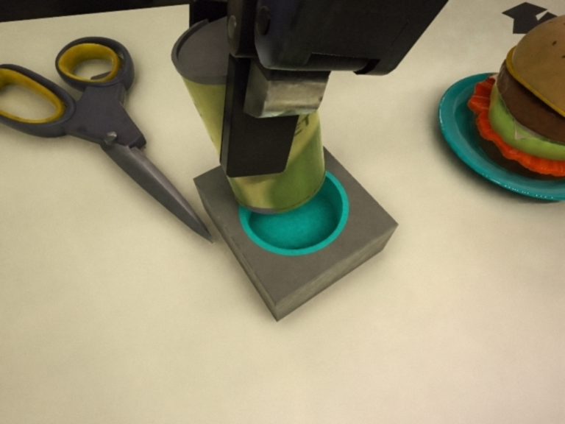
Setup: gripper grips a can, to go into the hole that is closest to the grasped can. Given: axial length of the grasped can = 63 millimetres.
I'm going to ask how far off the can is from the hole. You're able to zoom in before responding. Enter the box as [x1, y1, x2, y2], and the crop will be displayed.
[160, 100, 400, 340]
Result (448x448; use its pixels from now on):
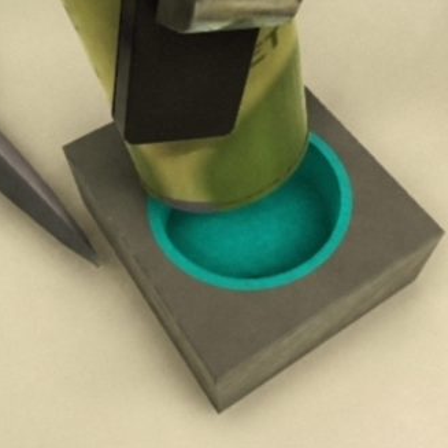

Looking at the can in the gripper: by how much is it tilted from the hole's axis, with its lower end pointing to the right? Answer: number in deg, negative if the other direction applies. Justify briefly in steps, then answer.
Lower end at (220, 140)
10 mm back along its center line: (212, 111)
If it were straight, that would be at (220, 114)
The difference has a component of 8.0 px to the left
At about 4.37 px/mm, that's 8.0 / 4.37 = 1.8 mm
Its top leans asin(1.8 / 10) = 10° that way, so its lower end points to the right
=> 10

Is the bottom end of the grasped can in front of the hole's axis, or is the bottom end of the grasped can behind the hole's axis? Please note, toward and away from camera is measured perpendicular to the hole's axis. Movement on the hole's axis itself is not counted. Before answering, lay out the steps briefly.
Lower end at (220, 140), hole at (249, 195)
Gap along the axis ≈ 5.4 mm
Pushed straight in, it lands at (221, 153)
Its miss has a component of 41.0 px away from the viewer
Scale that way ≈ 3.41 px/mm
Offset = 41.0 / 3.41 = 12.0 mm
=> behind

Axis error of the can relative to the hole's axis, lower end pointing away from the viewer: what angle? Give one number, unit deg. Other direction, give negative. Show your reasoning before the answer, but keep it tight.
Lower end at (220, 140)
10 mm back along its center line: (212, 111)
If it were straight, that would be at (220, 114)
The difference has a component of 3.4 px away from the viewer
At about 3.43 px/mm, that's 3.4 / 3.43 = 1.0 mm
Its top leans asin(1.0 / 10) = 6° that way, so its lower end points toward the viewer
=> -6

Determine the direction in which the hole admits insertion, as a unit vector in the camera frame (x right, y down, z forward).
[0.00, 0.51, 0.86]

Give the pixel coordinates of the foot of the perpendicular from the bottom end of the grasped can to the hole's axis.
(250, 182)
